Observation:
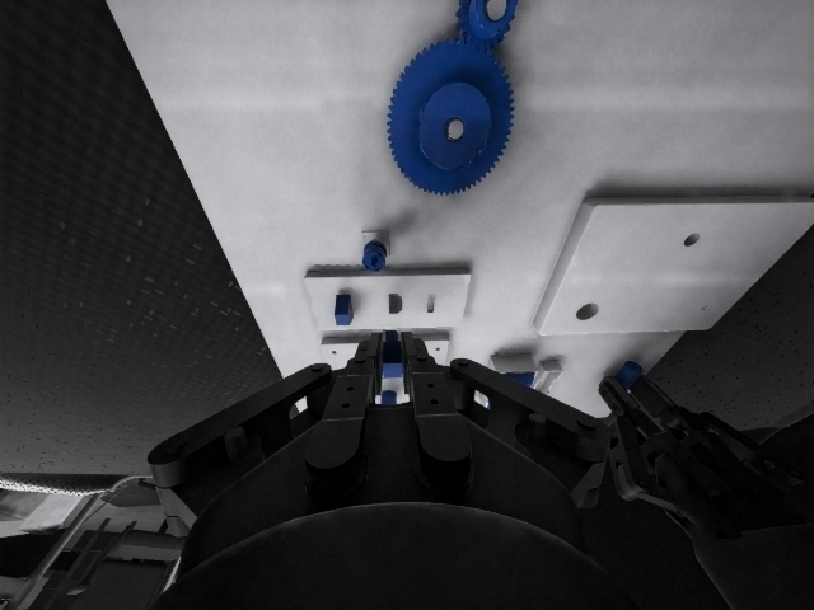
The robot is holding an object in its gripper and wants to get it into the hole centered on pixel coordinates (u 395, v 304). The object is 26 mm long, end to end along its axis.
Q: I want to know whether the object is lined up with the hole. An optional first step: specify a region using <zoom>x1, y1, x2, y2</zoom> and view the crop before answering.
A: <zoom>330, 260, 460, 390</zoom>
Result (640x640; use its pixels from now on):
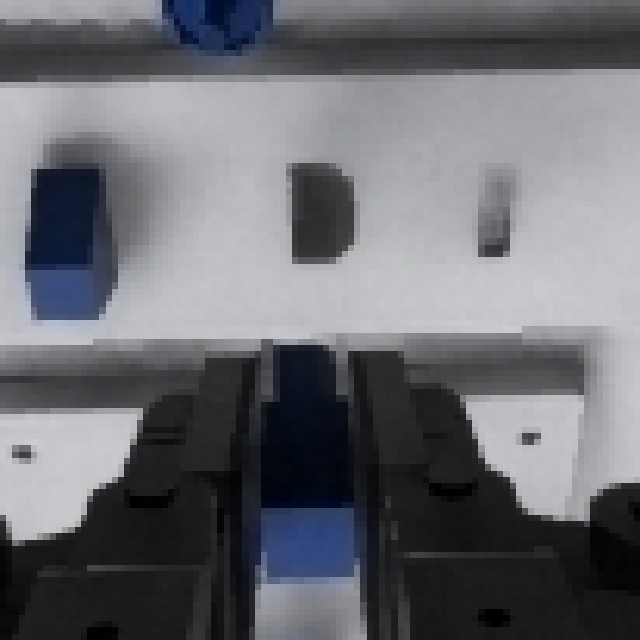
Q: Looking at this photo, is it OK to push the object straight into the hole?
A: No. Swing the object's back end 13 degrees toward the viewer, pivoting on its leading end. Move the object 0.28 cm to the right and 0.97 cm toward the viewer. Then guide it straight in.
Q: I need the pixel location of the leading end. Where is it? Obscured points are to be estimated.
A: (305, 375)
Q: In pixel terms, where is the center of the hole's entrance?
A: (322, 215)
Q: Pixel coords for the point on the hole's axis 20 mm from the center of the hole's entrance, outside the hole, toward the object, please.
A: (324, 301)
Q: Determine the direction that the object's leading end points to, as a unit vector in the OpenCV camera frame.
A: [-0.06, -0.77, 0.64]
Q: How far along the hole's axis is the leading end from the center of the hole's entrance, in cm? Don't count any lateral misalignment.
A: 2.47 cm
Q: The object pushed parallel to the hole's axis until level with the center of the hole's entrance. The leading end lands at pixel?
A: (305, 265)
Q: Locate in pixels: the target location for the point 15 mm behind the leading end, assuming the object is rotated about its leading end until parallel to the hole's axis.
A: (305, 455)
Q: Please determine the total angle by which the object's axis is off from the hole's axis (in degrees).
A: 13
